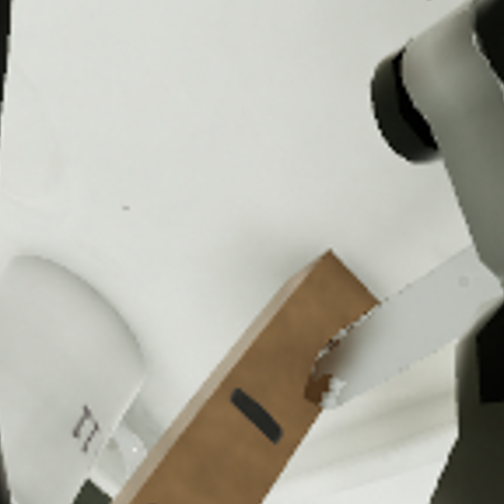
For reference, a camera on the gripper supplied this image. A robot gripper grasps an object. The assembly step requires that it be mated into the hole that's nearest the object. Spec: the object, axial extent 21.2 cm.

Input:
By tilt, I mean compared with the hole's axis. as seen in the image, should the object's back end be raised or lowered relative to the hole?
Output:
it should be lowered.

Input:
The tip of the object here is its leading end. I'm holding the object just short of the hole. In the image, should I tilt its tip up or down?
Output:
Up

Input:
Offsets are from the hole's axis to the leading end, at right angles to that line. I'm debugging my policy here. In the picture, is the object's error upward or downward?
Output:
Downward

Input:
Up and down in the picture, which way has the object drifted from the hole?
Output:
Down

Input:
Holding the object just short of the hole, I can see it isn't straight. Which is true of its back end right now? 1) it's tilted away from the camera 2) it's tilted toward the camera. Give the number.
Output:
1

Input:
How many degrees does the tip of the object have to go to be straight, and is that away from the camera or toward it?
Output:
4°, away from the camera

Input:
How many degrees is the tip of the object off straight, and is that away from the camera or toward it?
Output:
4°, toward the camera

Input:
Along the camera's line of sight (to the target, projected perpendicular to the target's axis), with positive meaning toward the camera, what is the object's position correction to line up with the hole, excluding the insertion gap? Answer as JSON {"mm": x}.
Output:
{"mm": 2}
